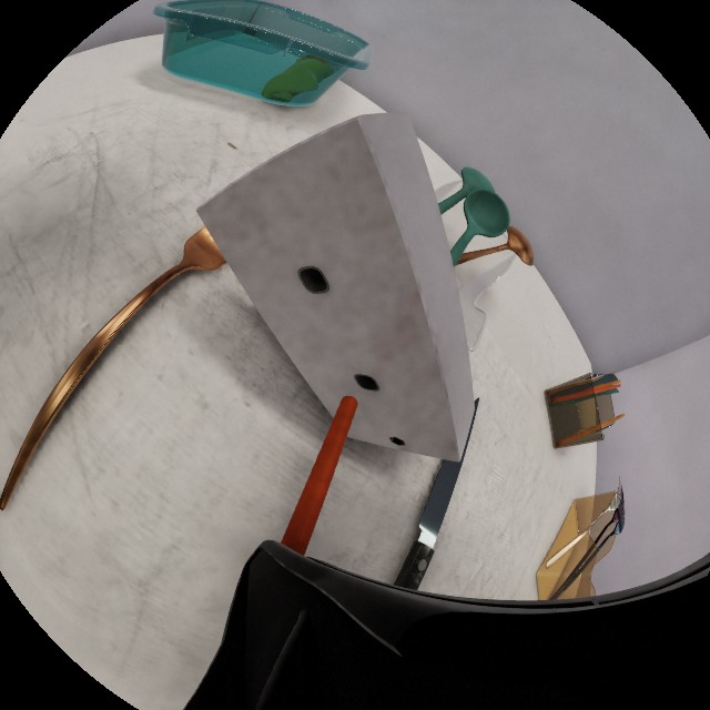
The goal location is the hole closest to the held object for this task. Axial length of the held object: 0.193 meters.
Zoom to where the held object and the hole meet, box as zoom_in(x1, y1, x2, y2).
zoom_in(260, 350, 410, 500)
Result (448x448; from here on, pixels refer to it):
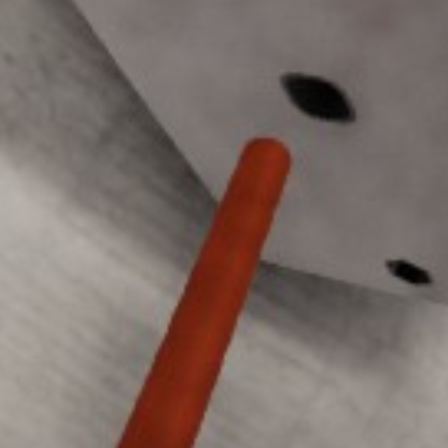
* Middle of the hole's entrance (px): (318, 99)
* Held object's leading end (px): (271, 146)
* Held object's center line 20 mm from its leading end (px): (207, 314)
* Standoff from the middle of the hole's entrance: 9.7 mm
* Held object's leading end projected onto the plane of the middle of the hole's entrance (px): (309, 78)
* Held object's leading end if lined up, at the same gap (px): (282, 165)
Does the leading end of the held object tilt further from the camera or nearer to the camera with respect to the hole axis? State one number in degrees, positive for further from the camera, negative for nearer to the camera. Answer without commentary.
+4
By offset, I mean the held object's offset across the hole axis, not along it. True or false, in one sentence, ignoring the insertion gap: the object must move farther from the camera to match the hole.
True, it must move farther from the camera.
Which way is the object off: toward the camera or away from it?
Toward the camera, 2.9 mm.
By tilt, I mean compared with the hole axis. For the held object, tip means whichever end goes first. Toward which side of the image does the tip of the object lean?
Left
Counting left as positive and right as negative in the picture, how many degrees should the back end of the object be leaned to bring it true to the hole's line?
7°
